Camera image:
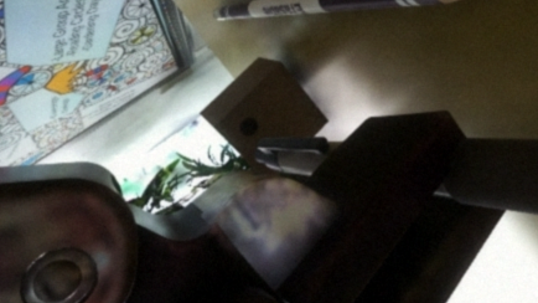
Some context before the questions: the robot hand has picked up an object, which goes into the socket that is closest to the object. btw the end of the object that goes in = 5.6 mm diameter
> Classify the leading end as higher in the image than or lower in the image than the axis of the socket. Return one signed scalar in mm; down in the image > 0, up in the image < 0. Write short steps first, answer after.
Leading end at (260, 154), socket at (249, 126)
Gap along the axis ≈ 33.7 mm
Pushed straight in, it lands at (234, 131)
Its miss has a component of 3.0 px down in the image
Scale that way ≈ 2.21 px/mm
Offset = 3.0 / 2.21 = 1.4 mm
=> 1.4
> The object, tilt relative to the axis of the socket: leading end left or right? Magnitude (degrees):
left, 4 deg
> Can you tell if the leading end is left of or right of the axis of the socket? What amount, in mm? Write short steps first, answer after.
Leading end at (260, 154), socket at (249, 126)
Gap along the axis ≈ 33.7 mm
Pushed straight in, it lands at (234, 131)
Its miss has a component of 14.7 px left
Scale that way ≈ 2.2 px/mm
Offset = 14.7 / 2.2 = 6.7 mm
=> left, 6.7 mm
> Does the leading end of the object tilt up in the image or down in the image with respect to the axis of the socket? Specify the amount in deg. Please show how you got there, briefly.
Leading end at (260, 154)
50 mm back along its center line: (340, 160)
If it were straight, that would be at (332, 216)
The difference has a component of 50.9 px up in the image
At about 3.92 px/mm, that's 50.9 / 3.92 = 13.0 mm
Its rear end leans asin(13.0 / 50) = 15° that way, so its leading end points down in the image
=> down, 15 deg
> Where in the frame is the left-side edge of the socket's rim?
(239, 127)
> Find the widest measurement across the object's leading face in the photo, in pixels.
16 px
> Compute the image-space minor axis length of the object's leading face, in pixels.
14 px
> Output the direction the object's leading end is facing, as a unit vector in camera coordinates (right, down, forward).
[-0.46, 0.12, 0.88]
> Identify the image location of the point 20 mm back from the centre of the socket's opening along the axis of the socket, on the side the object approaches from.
(264, 138)
